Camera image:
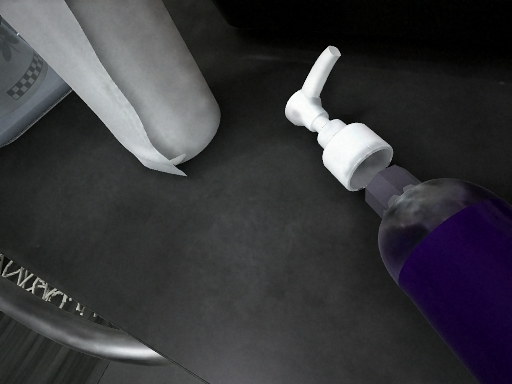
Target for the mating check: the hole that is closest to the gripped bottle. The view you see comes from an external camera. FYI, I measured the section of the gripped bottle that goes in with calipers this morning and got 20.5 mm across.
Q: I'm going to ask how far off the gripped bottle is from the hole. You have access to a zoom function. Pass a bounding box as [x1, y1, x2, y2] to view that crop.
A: [272, 130, 512, 370]
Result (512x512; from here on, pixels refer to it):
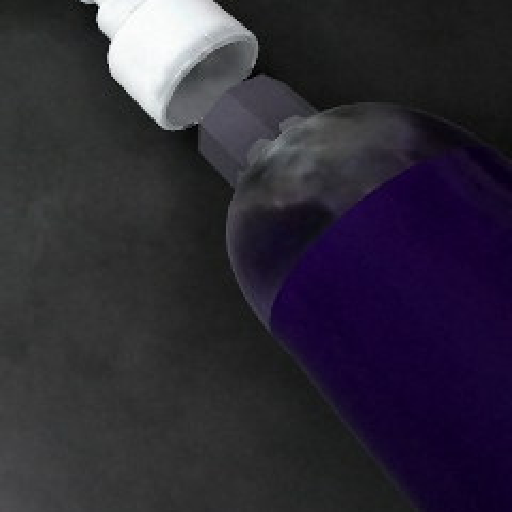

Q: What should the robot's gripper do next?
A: Tilt the gripped bottle's rear end 13° away from the camera, pivoting on its leading end. Shift the gripped bottle 1.8 mm towards the camera. Then push it straight in.
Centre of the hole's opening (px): (209, 84)
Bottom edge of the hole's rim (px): (169, 124)
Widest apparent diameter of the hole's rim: 114 px
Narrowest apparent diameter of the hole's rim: 46 px
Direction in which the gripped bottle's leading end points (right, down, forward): [-0.36, -0.60, 0.71]
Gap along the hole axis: 9.6 mm
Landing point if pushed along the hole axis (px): (210, 88)
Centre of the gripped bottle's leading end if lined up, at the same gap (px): (241, 114)
